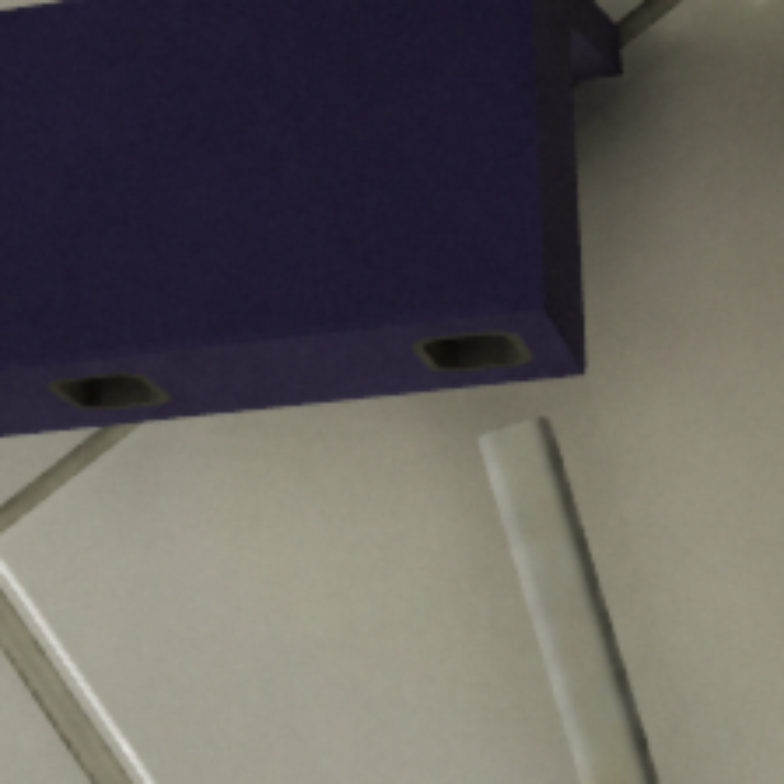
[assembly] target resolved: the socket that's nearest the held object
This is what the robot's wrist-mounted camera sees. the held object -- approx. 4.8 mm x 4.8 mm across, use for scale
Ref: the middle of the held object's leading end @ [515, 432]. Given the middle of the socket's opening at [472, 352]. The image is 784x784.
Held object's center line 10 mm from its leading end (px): [558, 576]
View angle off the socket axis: 71 degrees
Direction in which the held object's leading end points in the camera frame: [-0.28, -0.93, 0.25]
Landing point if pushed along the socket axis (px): [512, 359]
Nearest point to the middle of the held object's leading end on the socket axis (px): [474, 425]
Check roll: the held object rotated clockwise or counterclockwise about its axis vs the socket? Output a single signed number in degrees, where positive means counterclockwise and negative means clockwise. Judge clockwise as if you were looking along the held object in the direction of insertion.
-3
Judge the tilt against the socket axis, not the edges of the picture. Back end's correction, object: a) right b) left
b
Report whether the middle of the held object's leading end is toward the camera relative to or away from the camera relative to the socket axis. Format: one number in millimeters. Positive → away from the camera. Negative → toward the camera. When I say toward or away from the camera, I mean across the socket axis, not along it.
1.8
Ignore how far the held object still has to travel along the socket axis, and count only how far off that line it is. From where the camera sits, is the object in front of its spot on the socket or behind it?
behind
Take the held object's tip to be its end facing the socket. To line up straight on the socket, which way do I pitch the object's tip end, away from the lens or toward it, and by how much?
Away from the lens, 5°
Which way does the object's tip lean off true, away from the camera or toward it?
Toward
